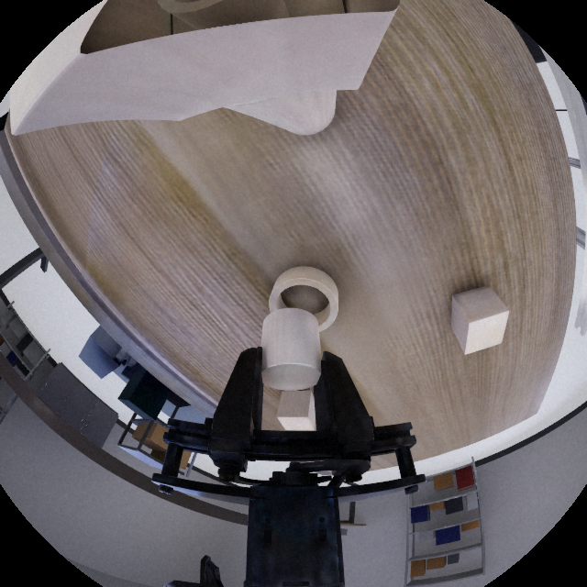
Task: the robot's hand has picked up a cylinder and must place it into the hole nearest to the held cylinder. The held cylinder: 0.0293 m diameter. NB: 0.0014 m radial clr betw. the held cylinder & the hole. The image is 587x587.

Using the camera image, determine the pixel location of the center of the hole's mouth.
[302, 308]
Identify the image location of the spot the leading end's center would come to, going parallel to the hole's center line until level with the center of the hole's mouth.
[295, 305]
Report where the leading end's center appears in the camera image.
[290, 326]
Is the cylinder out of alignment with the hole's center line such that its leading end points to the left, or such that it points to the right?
Left
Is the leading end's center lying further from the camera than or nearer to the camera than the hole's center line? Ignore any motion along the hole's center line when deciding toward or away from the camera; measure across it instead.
Nearer
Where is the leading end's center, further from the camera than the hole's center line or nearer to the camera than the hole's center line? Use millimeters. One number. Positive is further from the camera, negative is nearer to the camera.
-1.5
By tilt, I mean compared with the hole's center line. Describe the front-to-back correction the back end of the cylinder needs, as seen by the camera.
Leaning toward the camera
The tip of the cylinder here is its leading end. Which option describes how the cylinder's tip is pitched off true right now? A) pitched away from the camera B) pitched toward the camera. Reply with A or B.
B
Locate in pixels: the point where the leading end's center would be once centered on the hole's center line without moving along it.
[298, 329]
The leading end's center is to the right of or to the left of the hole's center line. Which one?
Left
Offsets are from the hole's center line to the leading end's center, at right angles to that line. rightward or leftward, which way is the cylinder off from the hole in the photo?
leftward
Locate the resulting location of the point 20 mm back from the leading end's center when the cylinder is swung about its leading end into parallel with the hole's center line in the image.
[284, 354]
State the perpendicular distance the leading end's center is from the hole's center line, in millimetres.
5.0 mm
